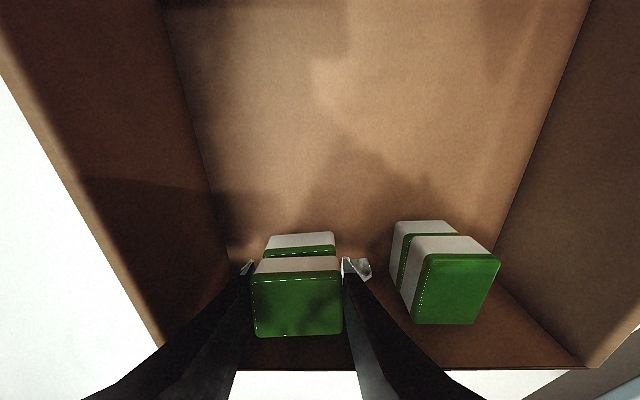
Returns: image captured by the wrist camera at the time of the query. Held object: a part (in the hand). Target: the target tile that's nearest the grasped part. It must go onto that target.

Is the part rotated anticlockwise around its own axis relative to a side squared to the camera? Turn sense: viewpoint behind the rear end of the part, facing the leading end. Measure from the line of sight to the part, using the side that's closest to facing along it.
Yes
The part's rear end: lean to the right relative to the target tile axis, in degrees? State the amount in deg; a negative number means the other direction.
0.1
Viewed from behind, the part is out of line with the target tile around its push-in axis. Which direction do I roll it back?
Counterclockwise
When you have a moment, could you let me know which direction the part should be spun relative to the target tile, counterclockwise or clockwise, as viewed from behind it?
Counterclockwise
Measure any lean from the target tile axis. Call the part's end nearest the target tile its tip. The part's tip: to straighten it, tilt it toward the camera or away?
Toward, by 11.9°.
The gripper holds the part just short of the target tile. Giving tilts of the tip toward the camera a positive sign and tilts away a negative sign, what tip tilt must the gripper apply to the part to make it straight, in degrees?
+11.9°
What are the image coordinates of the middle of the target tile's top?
(301, 274)
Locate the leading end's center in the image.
(300, 281)
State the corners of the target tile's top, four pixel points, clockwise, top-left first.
(261, 255), (335, 250), (338, 291), (271, 295)
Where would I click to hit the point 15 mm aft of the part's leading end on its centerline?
(298, 299)
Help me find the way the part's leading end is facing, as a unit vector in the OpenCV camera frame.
[-0.02, -0.20, 0.98]
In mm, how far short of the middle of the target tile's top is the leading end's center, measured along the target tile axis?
6 mm
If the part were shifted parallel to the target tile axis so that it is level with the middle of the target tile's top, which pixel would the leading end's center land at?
(301, 273)
